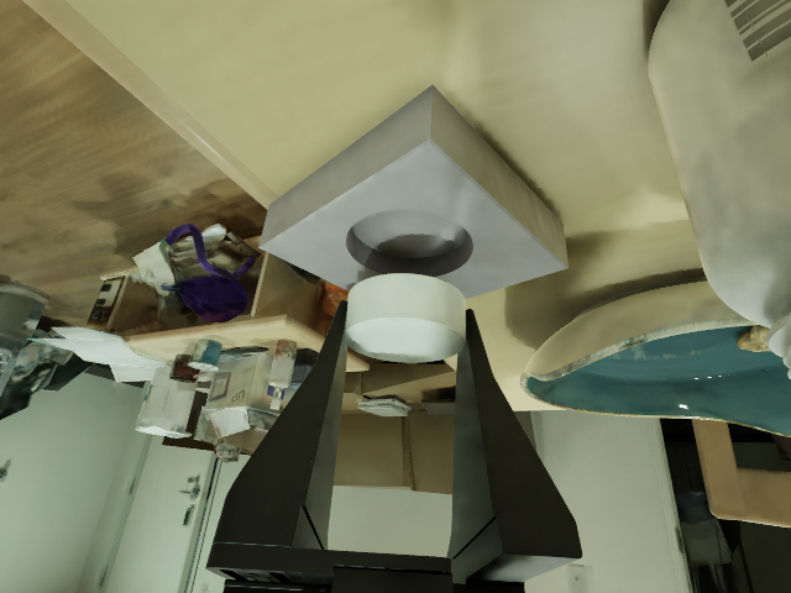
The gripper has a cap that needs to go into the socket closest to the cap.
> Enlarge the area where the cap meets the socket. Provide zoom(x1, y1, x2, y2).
zoom(300, 170, 560, 430)
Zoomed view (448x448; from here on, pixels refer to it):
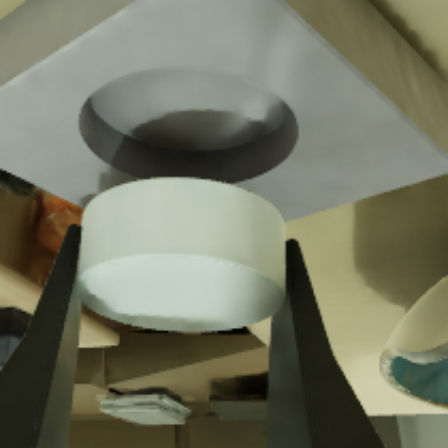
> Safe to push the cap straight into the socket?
No. Shift the cap 13 mm toward the viewer. Then slide it straight in.
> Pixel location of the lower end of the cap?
[183, 227]
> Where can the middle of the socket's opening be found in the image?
[187, 134]
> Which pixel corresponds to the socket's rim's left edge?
[78, 128]
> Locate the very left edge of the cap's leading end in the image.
[82, 221]
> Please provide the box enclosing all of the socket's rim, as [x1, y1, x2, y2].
[79, 67, 298, 186]
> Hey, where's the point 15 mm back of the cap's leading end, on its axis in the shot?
[179, 290]
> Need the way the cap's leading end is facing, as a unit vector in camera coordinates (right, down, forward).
[0.06, -0.89, 0.45]
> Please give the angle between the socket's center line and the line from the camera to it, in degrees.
58°
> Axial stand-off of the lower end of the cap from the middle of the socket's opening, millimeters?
16 mm
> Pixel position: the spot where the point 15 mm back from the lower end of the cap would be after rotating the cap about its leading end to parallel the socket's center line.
[178, 291]
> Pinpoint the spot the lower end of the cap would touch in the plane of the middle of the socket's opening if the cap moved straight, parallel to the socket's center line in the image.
[186, 165]
